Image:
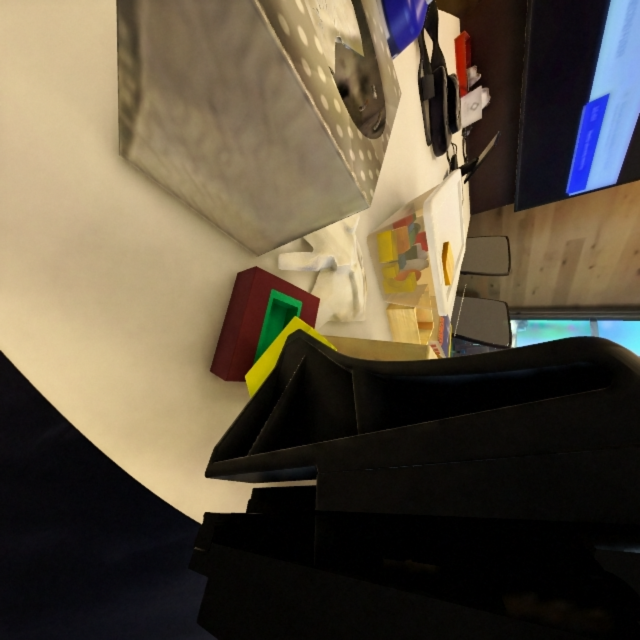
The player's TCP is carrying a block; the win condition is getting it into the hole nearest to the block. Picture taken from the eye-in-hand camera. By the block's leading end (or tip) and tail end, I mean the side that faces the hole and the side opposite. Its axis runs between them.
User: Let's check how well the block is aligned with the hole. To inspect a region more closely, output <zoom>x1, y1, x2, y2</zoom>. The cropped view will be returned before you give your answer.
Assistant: <zoom>150, 240, 350, 440</zoom>
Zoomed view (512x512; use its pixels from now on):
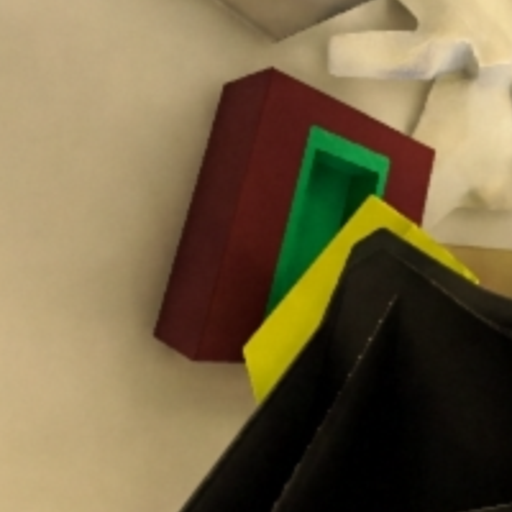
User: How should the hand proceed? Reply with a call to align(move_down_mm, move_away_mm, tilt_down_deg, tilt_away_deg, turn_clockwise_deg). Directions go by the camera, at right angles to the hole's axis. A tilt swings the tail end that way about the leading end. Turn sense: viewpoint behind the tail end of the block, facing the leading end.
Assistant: align(-17.0, 9.7, -19, 13, -19)
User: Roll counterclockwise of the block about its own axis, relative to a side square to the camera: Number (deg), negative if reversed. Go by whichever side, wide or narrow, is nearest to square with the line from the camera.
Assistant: 16.7
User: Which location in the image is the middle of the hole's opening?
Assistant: [332, 239]
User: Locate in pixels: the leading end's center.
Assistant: [342, 292]
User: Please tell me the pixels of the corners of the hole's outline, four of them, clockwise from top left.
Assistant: [316, 147], [379, 173], [347, 324], [274, 317]
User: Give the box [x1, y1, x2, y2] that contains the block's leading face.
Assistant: [240, 192, 430, 385]
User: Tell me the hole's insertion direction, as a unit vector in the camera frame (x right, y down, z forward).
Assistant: [-0.73, -0.02, 0.68]
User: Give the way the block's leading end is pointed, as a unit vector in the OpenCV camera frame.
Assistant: [-0.48, -0.28, 0.83]
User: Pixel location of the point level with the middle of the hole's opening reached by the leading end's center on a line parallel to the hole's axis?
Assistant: [299, 282]
